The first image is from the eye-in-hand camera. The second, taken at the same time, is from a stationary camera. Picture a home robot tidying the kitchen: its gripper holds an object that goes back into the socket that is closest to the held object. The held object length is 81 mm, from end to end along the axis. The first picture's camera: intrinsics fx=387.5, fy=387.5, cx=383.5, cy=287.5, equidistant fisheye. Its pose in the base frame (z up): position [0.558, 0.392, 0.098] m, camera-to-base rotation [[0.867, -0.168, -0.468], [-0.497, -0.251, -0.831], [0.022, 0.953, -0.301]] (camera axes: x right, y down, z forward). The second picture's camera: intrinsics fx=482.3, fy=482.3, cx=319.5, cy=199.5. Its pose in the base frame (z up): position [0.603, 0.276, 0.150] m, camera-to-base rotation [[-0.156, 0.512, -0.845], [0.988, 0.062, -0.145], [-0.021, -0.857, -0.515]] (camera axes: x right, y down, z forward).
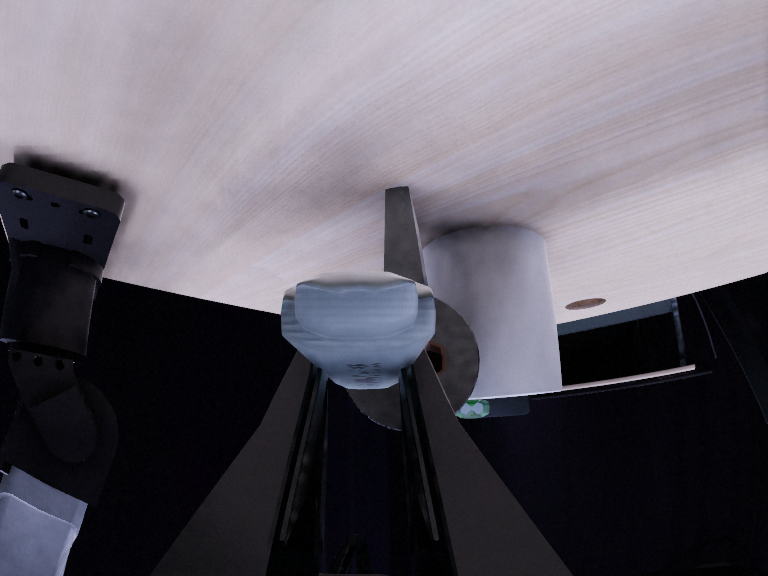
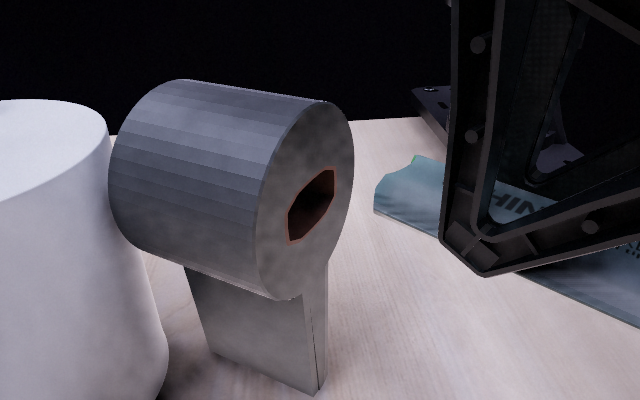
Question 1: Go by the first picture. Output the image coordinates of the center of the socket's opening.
(408, 360)
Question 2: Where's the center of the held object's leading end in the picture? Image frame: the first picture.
(366, 370)
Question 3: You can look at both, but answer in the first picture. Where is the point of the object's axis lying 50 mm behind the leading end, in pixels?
(362, 341)
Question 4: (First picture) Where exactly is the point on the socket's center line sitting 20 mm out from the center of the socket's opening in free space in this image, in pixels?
(401, 354)
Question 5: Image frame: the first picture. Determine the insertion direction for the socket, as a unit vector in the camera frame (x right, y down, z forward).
[0.18, 0.29, 0.94]
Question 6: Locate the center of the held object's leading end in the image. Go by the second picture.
(398, 183)
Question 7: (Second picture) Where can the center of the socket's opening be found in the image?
(312, 203)
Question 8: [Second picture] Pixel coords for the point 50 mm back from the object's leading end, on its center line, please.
(594, 259)
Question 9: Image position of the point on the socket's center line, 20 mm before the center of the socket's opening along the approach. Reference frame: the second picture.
(380, 221)
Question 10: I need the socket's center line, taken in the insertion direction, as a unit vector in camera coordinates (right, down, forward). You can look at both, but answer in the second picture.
[-0.88, -0.23, 0.42]
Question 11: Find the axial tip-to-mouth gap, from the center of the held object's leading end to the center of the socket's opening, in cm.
2.0 cm
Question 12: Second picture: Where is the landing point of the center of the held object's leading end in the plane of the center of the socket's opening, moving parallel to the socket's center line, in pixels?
(333, 168)
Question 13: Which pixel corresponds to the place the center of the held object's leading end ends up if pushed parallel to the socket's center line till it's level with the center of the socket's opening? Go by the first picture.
(378, 375)
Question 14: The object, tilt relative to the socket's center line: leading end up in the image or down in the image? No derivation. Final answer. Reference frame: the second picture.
Up
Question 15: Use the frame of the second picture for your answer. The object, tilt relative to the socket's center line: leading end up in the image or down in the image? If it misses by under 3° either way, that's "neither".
Up
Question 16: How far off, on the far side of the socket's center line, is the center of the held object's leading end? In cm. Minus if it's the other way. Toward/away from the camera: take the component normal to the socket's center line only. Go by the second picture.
0.8
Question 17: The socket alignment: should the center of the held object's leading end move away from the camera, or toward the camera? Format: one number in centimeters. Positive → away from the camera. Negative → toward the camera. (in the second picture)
-0.8
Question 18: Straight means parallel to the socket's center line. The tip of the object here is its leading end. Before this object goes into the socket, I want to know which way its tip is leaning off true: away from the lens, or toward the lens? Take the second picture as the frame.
Away from the lens
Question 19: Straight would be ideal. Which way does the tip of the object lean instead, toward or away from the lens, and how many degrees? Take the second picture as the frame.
Away from the lens, 8.9°
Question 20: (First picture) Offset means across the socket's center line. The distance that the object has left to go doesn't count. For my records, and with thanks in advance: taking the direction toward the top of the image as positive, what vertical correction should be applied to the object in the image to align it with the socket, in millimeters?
+5 mm
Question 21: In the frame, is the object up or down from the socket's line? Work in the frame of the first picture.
It's down from the line in the frame.
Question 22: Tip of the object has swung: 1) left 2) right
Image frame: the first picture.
1
